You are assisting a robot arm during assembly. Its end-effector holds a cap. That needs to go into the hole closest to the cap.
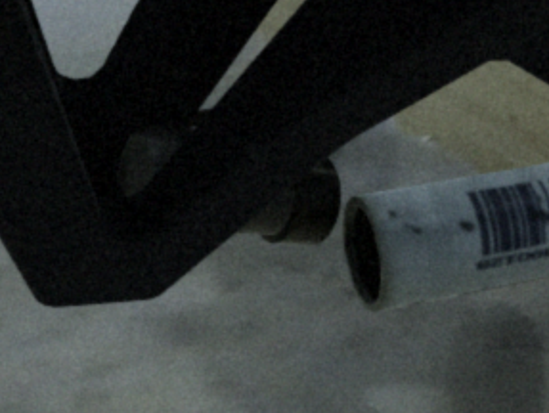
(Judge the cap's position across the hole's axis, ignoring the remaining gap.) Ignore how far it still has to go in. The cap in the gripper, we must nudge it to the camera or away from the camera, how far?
To the camera, 6.0 mm.
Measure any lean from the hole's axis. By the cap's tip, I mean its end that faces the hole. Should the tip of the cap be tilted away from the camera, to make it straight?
No
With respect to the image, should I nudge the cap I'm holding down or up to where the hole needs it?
down
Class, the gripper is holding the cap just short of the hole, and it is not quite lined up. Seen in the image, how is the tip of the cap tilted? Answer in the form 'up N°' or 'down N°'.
down 12°
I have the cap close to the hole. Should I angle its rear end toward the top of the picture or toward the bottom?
Bottom
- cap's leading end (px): [316, 200]
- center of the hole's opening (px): [362, 255]
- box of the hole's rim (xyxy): [345, 206, 380, 303]
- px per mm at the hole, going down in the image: 8.2
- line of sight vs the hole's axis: 72°
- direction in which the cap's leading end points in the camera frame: [0.84, -0.02, 0.55]
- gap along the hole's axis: 2.8 mm
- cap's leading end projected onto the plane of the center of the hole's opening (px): [337, 196]
